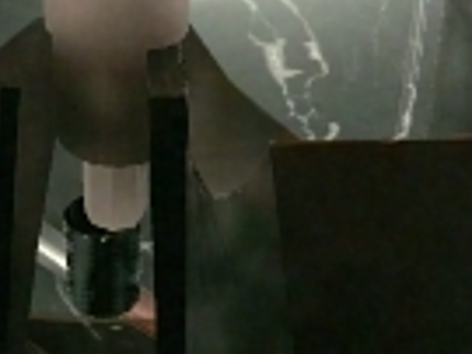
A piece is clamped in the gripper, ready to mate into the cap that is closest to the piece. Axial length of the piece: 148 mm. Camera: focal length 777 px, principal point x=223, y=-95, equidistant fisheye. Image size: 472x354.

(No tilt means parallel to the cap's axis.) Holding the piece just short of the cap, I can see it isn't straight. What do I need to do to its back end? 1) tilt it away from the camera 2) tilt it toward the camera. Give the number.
1

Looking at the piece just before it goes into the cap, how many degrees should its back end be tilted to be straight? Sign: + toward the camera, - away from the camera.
-10°

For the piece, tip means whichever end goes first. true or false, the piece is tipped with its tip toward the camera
false

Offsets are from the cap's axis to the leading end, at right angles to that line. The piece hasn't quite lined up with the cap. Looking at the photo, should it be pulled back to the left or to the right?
It should be pulled back to the left.

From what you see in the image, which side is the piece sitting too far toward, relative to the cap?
The right

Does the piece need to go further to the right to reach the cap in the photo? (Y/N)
N

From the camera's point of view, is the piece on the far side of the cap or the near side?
The near side

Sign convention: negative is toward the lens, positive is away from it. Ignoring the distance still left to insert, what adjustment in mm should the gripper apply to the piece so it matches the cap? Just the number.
3.2

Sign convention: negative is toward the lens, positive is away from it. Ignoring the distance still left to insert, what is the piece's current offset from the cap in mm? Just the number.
-3.2
